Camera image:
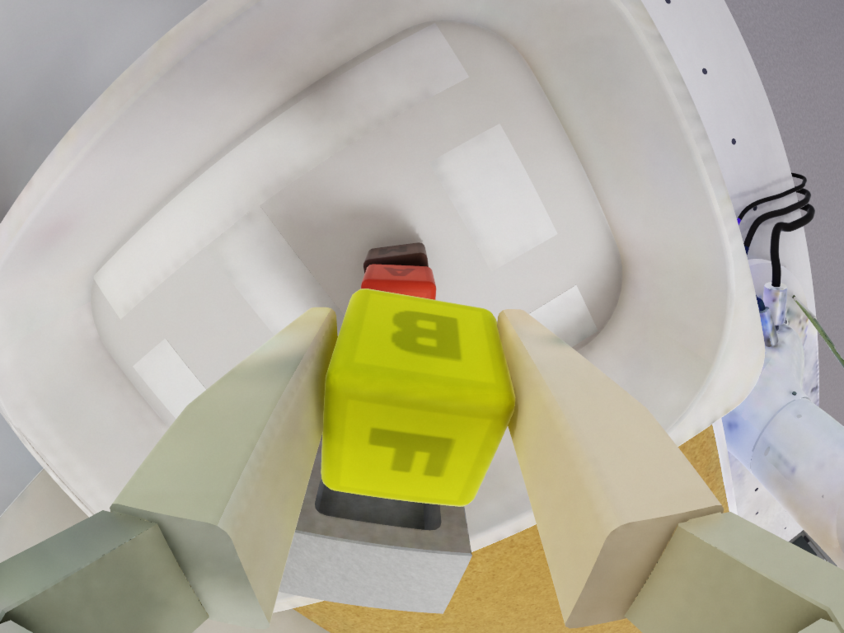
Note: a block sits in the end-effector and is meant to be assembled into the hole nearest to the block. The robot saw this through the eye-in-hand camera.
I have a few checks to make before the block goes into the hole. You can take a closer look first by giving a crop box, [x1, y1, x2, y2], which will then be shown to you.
[170, 213, 590, 633]
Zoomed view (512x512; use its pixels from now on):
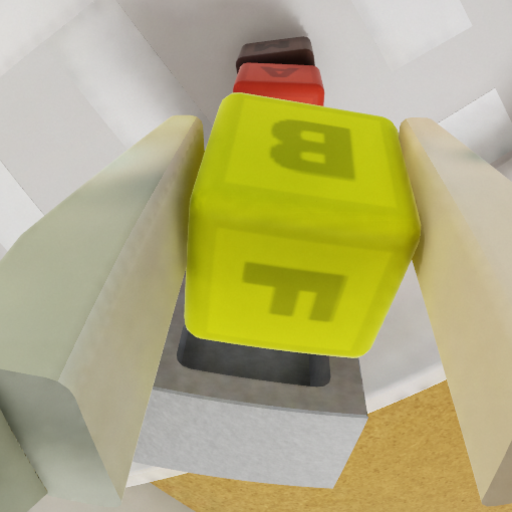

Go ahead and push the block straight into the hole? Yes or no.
No. Swing the block's tail end 11° to the far side, pivoting on its leading end. Move the block 3.2 mm left and 17.2 mm to the far side. Then slide it straight in.

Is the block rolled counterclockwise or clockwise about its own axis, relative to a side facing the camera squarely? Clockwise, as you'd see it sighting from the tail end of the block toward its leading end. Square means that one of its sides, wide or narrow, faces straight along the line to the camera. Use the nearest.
counterclockwise

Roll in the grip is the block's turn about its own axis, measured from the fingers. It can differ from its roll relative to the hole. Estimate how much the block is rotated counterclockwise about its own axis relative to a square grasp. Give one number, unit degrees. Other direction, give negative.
-1
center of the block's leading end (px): (280, 287)
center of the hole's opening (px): (257, 326)
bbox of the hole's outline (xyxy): [173, 272, 331, 388]
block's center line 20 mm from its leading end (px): (297, 214)
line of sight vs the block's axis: 42°
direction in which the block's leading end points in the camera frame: [-0.18, 0.84, 0.51]
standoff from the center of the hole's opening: 27.7 mm
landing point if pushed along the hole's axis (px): (258, 376)
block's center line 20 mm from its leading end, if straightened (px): (300, 203)
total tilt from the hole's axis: 11°
